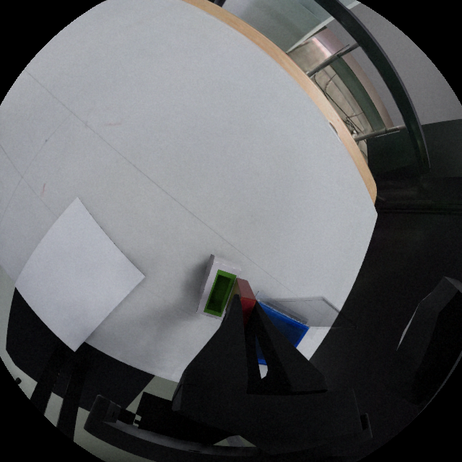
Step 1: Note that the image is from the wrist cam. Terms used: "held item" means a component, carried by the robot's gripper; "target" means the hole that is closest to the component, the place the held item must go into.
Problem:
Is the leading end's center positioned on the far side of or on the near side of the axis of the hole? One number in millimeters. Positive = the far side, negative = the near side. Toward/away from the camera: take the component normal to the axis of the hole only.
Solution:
-0.4
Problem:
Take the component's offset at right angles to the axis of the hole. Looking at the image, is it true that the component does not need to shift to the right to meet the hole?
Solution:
Yes
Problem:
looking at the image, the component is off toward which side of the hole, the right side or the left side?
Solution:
the right side
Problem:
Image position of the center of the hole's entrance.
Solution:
(219, 294)
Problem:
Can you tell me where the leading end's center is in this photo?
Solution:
(236, 295)
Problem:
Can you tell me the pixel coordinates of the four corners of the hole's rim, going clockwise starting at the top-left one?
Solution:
(218, 274), (233, 279), (220, 313), (206, 308)
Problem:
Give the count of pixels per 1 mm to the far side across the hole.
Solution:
1.0
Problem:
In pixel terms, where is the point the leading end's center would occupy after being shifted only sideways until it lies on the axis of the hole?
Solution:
(219, 296)
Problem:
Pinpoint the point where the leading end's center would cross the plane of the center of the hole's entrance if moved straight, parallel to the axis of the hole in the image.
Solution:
(235, 293)
